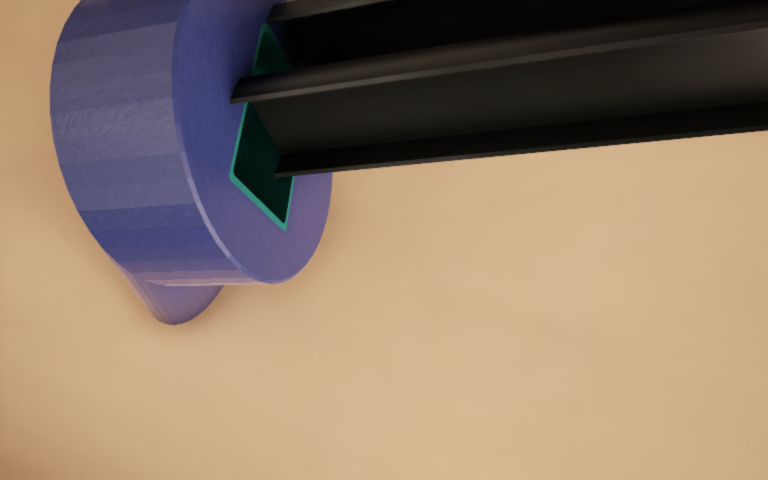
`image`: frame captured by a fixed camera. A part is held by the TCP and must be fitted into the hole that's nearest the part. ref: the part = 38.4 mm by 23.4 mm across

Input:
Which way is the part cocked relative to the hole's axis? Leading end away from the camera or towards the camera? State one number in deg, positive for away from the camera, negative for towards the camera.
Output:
+1

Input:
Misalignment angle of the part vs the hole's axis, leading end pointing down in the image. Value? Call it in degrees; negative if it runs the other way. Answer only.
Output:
+1

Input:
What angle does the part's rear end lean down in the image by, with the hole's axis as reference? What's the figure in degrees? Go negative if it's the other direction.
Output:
-1

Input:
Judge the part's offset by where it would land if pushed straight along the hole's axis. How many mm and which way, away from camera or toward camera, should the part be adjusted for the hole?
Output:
3.4 mm toward the camera.

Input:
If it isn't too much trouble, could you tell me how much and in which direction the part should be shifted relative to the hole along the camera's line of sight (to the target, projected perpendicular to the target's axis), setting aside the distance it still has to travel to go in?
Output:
3.4 mm toward the camera

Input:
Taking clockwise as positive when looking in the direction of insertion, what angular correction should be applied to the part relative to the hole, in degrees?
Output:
-14°

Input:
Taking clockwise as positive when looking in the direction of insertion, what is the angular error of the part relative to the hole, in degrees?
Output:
14°

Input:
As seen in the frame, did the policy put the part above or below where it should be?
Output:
Above

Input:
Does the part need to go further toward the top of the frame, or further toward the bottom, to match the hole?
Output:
Further toward the bottom
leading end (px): (276, 87)
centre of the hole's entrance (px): (274, 127)
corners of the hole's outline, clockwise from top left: (264, 25), (306, 92), (284, 224), (232, 173)
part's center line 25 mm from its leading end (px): (375, 72)
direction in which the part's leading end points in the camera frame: [-0.95, 0.05, 0.31]
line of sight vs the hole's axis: 63 degrees
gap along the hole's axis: 0.04 cm
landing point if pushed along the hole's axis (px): (274, 87)
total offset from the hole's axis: 0.97 cm
